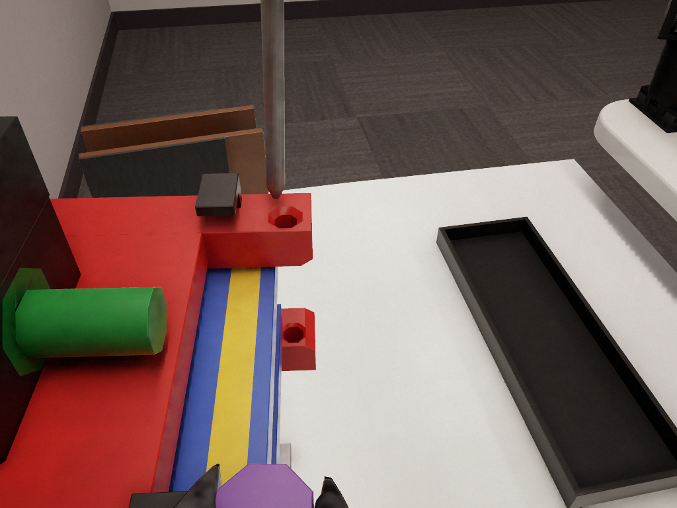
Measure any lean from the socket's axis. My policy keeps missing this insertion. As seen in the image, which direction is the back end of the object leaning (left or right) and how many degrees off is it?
Right, 3 degrees
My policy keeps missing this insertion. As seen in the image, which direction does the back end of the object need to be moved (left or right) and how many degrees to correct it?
Left, 3 degrees
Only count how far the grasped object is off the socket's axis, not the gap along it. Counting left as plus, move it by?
-3 mm
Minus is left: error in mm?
-3 mm
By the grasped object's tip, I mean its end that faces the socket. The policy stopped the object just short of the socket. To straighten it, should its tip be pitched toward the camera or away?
Its tip should be pitched away from the camera.
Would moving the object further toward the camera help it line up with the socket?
Yes
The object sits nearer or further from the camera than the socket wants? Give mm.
Further, 9 mm.
